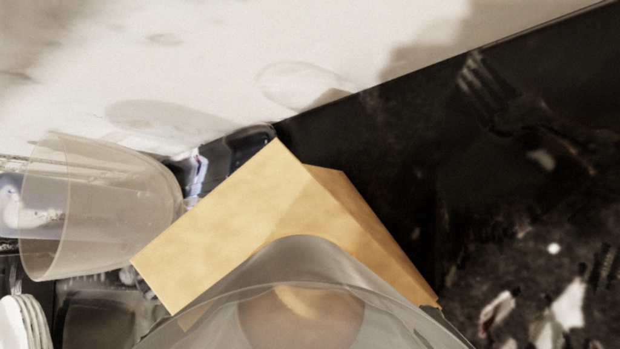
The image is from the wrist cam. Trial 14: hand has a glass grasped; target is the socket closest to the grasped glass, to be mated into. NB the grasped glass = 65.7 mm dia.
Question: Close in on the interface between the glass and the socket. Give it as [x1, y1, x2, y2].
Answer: [200, 69, 480, 349]
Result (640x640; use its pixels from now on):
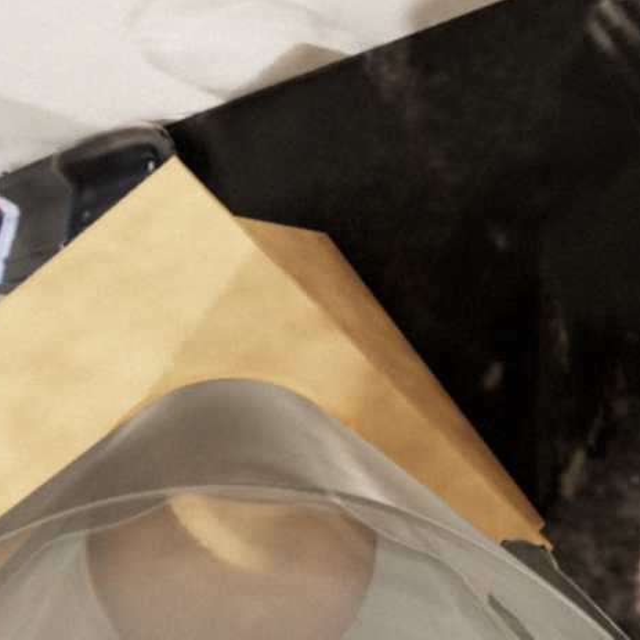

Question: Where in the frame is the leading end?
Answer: (231, 534)

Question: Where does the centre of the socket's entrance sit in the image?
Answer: (233, 534)

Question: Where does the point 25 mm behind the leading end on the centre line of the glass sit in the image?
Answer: (231, 563)

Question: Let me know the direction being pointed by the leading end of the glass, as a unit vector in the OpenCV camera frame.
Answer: [-0.02, 0.13, 0.99]

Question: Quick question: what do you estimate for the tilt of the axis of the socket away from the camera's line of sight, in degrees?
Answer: 2

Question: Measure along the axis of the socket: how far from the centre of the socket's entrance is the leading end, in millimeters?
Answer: Unclear when looking along the axis: probably 2 to 23 mm. A look from the side would settle it.

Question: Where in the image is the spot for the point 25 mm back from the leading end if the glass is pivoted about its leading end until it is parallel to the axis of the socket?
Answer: (229, 539)

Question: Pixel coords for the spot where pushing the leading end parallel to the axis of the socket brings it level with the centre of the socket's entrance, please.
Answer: (232, 533)

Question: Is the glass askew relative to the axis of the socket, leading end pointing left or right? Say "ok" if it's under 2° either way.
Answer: ok

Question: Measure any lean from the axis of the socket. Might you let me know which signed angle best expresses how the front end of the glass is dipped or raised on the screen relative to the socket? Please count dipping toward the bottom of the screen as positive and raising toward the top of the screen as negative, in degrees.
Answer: -9°

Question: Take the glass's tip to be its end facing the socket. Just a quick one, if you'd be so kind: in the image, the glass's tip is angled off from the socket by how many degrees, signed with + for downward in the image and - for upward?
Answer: -9°
